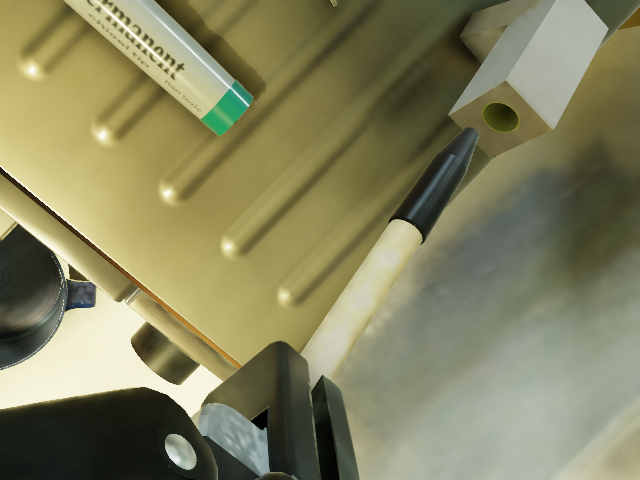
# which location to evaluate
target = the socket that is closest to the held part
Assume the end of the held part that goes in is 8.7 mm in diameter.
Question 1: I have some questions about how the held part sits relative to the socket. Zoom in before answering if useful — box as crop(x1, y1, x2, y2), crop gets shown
crop(350, 0, 620, 270)
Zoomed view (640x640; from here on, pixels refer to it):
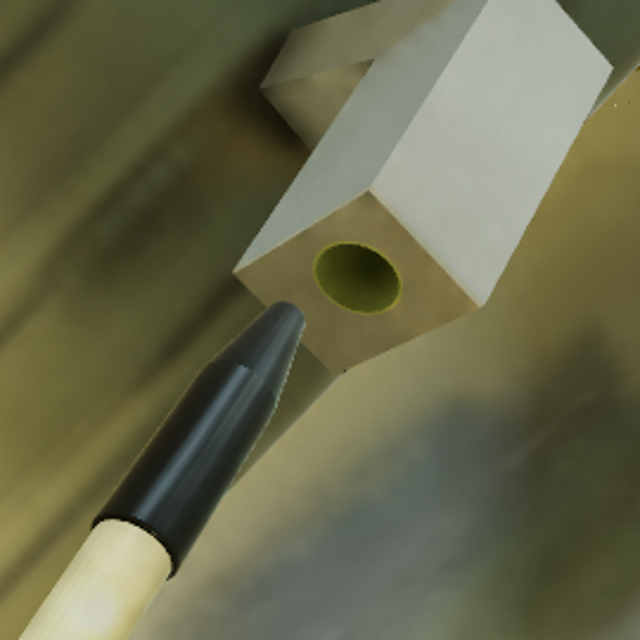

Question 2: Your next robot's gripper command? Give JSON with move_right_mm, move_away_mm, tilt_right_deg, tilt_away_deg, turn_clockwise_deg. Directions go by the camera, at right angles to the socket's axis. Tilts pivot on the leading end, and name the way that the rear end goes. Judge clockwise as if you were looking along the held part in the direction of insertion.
{"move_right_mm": 4.2, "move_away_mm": 7.2, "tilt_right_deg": 1, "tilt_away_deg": 1, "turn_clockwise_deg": 0}

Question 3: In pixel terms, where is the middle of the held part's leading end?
(287, 315)

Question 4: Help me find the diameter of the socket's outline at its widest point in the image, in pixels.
88 px

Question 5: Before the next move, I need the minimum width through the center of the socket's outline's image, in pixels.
63 px

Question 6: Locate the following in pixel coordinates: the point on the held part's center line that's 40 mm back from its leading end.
(99, 599)

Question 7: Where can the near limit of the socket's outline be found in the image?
(374, 251)

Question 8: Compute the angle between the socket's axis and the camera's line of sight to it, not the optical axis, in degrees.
46.0°

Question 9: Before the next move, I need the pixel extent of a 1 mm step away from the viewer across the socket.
6.6

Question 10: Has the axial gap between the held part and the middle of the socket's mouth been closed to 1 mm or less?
no

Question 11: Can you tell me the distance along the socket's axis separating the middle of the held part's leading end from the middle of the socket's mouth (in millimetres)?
16 mm

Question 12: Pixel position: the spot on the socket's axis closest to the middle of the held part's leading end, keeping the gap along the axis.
(298, 374)

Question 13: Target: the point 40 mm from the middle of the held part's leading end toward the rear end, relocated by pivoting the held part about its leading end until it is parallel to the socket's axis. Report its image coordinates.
(103, 606)

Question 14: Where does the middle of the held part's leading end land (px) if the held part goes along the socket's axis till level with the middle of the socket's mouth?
(349, 217)
